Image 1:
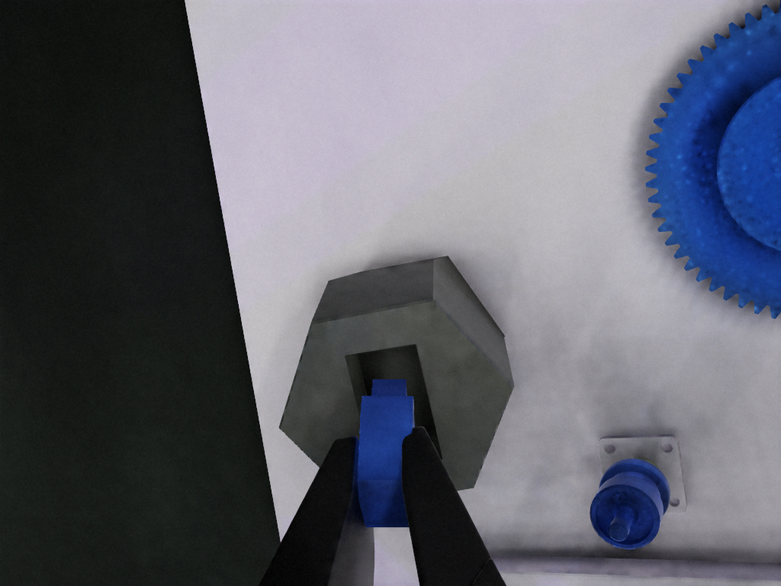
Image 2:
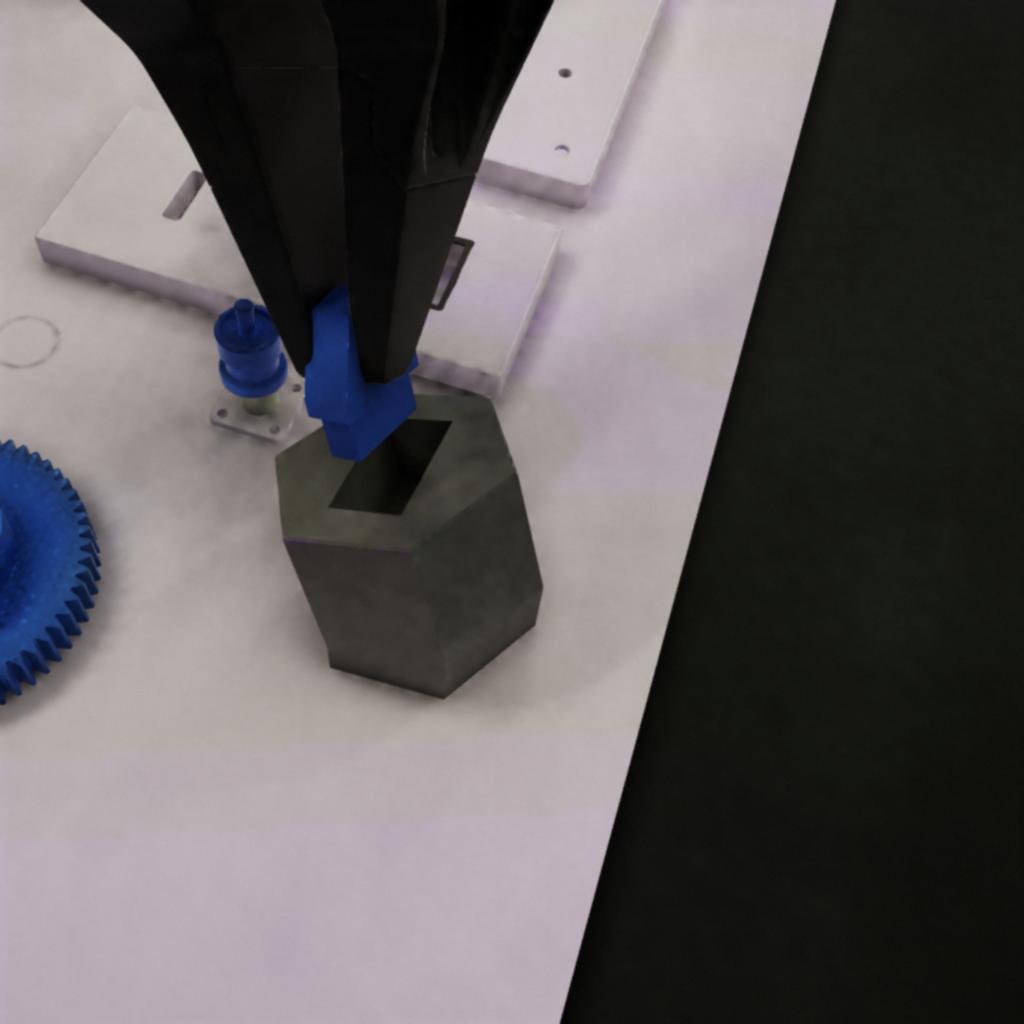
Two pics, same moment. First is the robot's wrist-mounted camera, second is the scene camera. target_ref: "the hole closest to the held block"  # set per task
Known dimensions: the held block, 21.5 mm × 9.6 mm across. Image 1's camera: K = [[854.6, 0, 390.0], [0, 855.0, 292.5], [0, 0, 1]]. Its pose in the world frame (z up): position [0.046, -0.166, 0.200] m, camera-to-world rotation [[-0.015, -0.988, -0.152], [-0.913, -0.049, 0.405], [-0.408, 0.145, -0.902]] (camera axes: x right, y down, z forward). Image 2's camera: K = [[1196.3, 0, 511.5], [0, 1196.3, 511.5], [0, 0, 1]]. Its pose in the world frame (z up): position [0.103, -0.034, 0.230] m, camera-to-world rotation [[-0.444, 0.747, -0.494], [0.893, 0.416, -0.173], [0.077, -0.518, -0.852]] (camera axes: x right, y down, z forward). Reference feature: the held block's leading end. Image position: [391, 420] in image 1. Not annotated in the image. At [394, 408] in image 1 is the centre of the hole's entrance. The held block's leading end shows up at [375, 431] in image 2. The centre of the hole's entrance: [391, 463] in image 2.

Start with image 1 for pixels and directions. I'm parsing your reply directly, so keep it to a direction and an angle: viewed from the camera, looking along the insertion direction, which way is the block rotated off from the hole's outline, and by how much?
clockwise 10°

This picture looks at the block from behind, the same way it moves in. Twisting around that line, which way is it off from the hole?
Clockwise.

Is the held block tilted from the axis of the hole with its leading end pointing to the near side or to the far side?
near side

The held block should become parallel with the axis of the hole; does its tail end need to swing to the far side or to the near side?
near side

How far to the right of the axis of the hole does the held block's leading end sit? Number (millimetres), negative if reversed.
0

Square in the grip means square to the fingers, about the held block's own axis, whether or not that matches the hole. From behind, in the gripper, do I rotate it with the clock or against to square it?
against

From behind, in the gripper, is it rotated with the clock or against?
with

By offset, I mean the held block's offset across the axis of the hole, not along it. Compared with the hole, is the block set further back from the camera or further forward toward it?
Further forward

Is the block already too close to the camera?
Yes

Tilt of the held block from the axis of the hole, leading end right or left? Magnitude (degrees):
left, 1°

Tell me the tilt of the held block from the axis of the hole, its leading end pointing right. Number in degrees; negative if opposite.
-1
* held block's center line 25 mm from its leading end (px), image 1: [386, 498]
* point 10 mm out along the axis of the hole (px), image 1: [392, 430]
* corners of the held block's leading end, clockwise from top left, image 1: [372, 379], [406, 378], [409, 459], [377, 460]
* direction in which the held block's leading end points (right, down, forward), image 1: [0.04, -0.40, 0.92]
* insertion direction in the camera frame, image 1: [0.05, -0.30, 0.95]
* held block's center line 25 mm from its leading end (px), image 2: [344, 307]
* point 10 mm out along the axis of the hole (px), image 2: [377, 421]
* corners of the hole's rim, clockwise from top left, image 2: [382, 417], [452, 421], [401, 515], [325, 508]
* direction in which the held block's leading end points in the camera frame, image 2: [0.14, 0.80, 0.58]
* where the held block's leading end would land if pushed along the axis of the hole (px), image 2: [386, 469]
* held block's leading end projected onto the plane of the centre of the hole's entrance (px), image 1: [393, 401]
